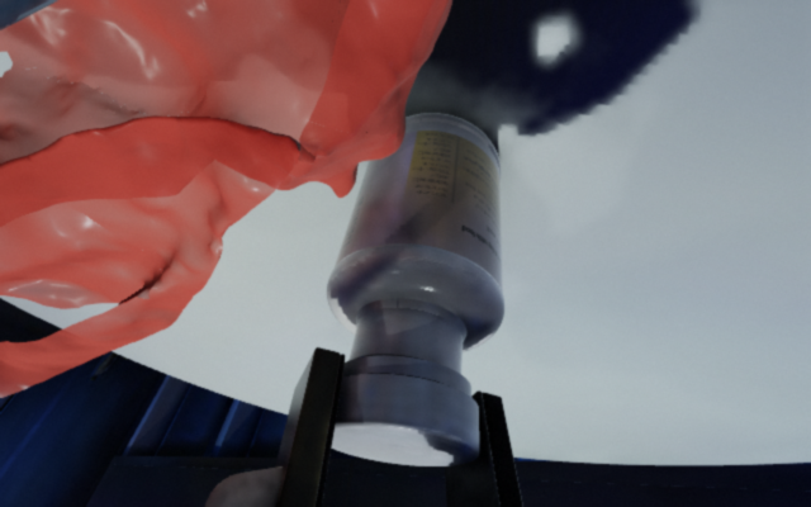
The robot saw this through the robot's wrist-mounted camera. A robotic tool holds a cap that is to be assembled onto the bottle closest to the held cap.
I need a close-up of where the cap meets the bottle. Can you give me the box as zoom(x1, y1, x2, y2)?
zoom(290, 277, 520, 507)
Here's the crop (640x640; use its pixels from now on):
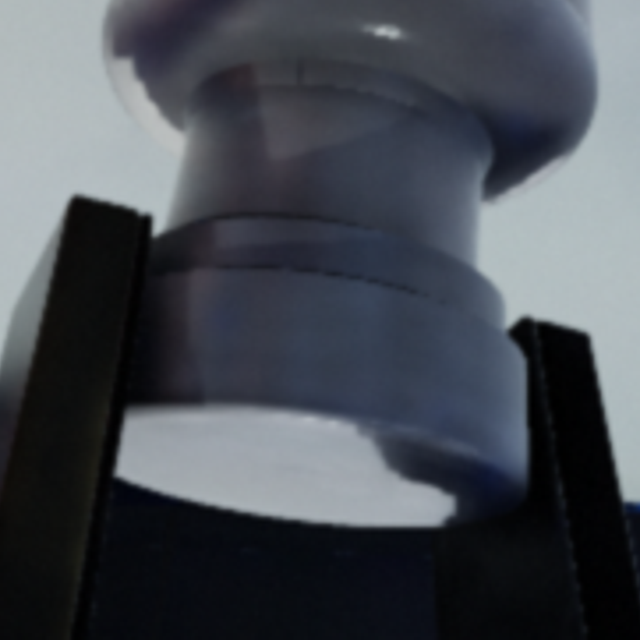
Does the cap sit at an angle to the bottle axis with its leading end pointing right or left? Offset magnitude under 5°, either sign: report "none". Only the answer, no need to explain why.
none
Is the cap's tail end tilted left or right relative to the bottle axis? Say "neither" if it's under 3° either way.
neither
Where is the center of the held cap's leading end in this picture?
(314, 298)
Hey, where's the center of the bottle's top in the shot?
(315, 281)
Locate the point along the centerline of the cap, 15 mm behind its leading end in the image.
(295, 469)
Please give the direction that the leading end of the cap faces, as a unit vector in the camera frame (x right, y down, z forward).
[0.11, -0.77, 0.63]
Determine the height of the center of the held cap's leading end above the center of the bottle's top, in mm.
2.6 mm
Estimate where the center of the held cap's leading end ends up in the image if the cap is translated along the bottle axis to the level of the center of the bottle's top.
(318, 272)
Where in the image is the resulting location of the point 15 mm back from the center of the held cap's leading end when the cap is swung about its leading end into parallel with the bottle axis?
(289, 469)
